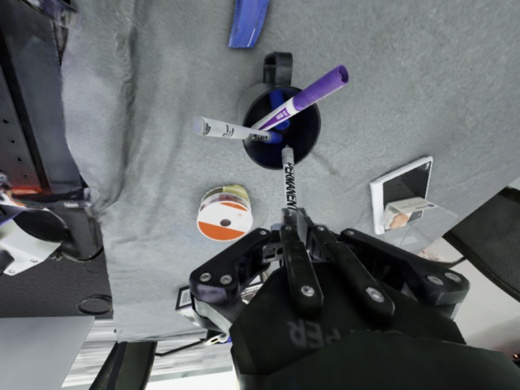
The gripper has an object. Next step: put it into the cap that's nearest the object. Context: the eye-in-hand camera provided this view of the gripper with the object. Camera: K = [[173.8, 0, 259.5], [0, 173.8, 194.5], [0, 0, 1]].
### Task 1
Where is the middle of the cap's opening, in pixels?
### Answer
[282, 125]

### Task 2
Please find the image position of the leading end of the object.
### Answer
[286, 145]

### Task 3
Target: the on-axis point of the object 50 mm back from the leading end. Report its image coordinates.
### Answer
[289, 184]

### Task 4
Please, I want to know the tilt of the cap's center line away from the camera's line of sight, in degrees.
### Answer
58°

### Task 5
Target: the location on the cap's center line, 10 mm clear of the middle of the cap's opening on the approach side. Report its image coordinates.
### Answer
[284, 133]

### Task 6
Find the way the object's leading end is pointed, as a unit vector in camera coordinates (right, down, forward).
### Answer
[0.00, -0.93, 0.36]

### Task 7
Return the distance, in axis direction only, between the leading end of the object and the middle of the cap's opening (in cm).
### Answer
2.5 cm

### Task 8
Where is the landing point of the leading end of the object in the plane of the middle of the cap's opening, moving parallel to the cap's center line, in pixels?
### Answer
[282, 126]

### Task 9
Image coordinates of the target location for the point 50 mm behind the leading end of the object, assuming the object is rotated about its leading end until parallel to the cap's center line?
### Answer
[295, 186]

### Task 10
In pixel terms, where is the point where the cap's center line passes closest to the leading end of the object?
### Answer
[286, 144]

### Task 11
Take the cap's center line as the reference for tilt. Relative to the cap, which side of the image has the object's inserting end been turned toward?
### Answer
Right

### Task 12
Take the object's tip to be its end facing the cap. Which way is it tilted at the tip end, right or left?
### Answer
right

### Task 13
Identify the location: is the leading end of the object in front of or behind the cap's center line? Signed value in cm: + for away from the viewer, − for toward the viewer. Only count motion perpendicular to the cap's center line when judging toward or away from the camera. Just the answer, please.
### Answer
0.1

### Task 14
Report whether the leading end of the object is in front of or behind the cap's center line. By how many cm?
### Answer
behind, 0.1 cm

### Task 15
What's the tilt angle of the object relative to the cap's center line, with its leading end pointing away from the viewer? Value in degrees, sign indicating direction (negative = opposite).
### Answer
11
